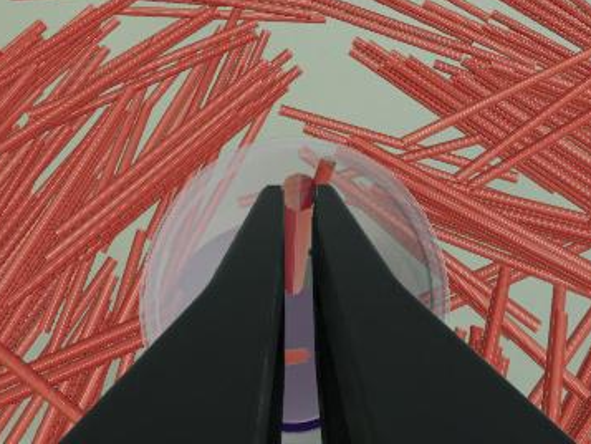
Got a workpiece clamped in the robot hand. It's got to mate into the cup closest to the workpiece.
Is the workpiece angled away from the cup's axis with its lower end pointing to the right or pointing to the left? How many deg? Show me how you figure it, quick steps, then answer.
Lower end at x=293, y=284
50 mm back along its center line: x=294, y=262
If it were straight, that would be at x=294, y=248
The difference has a component of 0.0 px to the right
At about 4.16 px/mm, that's 0.0 / 4.16 = 0.0 mm
Its back end leans asin(0.0 / 50) = 0° that way
So: 0 degrees

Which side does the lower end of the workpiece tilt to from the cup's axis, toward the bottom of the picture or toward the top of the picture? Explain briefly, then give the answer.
Lower end at x=293, y=284
50 mm back along its center line: x=294, y=262
If it were straight, that would be at x=294, y=248
The difference has a component of 13.1 px toward the bottom of the picture
At about 4.42 px/mm, that's 13.1 / 4.42 = 3.0 mm
Its back end leans asin(3.0 / 50) = 3° that way, so its lower end points toward the top of the picture
So: up

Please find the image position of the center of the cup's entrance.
x=295, y=285

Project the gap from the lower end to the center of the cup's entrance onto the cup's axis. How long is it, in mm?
Can't tell exactly from nearly end-on: roughly 0 to 10 mm. A side view would help.

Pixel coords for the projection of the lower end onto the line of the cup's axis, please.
x=295, y=284

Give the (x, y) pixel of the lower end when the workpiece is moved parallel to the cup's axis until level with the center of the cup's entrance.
x=293, y=285

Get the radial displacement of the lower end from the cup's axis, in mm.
0.6 mm
